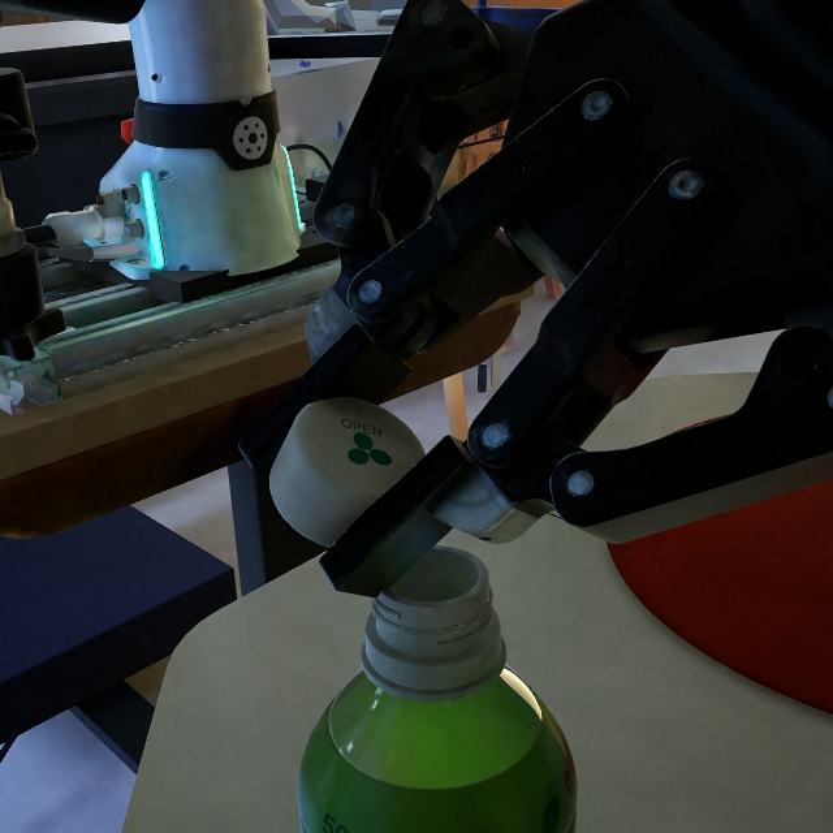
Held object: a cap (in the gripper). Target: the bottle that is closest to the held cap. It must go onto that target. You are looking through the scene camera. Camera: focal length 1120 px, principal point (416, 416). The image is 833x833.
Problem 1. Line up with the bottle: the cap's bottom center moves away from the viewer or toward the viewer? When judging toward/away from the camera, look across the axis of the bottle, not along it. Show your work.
Bottom at (334, 499), bottle at (431, 574)
Gap along the axis ≈ 16.6 mm
Pushed straight on, it lands at (339, 565)
Its miss has a component of 13.2 px away from the viewer
Scale that way ≈ 2.46 px/mm
Offset = 13.2 / 2.46 = 5.4 mm
Final answer: Toward

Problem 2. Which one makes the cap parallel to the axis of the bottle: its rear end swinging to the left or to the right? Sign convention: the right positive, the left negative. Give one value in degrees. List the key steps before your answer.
Bottom at (334, 499)
10 mm back along its center line: (351, 468)
If it were straight, that would be at (331, 457)
The difference has a component of 19.2 px to the right
At about 4.78 px/mm, that's 19.2 / 4.78 = 4.0 mm
Its rear end leans asin(4.0 / 10) = 24° that way, so its bottom points to the left
Final answer: -24

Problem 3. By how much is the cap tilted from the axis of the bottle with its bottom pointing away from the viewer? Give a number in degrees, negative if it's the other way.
18
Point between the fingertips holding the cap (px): (305, 521)
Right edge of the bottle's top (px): (489, 571)
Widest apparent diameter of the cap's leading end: 140 px
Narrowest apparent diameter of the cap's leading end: 95 px
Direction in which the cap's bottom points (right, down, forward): [-0.39, 0.70, 0.60]
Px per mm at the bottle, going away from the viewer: 2.5
